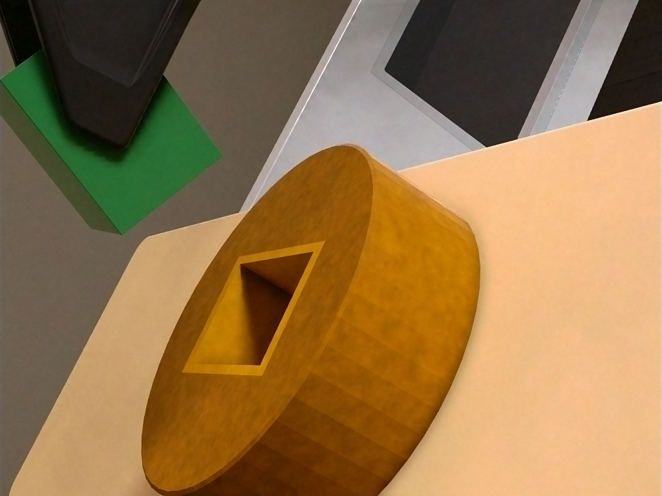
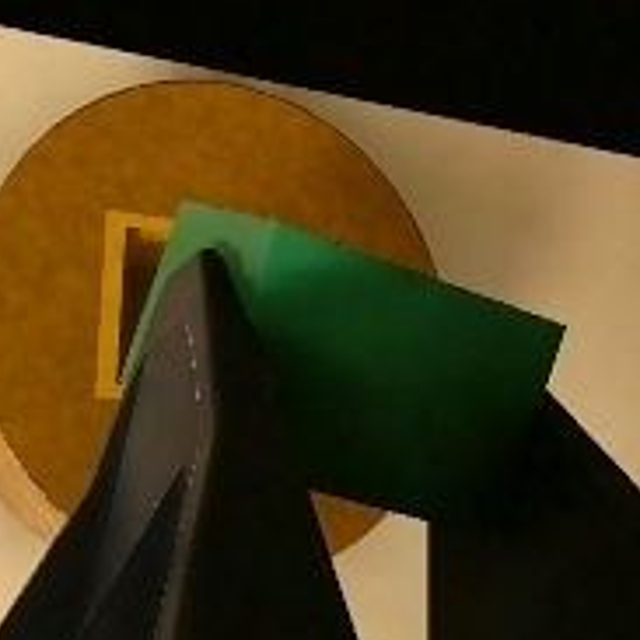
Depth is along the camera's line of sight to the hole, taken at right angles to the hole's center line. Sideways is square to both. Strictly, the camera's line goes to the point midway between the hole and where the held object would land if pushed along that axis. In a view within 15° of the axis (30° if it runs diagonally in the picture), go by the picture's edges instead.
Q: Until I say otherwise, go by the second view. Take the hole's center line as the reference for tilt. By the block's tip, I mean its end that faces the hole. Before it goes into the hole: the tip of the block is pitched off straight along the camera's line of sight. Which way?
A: Away from the lens
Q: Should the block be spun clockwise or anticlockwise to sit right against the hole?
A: anticlockwise
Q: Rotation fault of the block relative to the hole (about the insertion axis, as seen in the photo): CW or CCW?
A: CW
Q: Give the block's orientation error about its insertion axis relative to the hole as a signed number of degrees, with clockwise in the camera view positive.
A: 11°
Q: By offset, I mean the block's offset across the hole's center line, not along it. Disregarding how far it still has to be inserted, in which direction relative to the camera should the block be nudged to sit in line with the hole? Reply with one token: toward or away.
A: away
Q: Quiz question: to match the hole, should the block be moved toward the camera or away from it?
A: Away from it
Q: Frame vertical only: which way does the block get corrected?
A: Toward the top
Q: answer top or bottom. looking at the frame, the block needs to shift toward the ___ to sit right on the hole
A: top
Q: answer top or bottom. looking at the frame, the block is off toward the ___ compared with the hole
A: bottom
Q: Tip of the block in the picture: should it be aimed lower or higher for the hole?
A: lower
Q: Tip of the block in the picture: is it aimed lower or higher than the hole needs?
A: higher
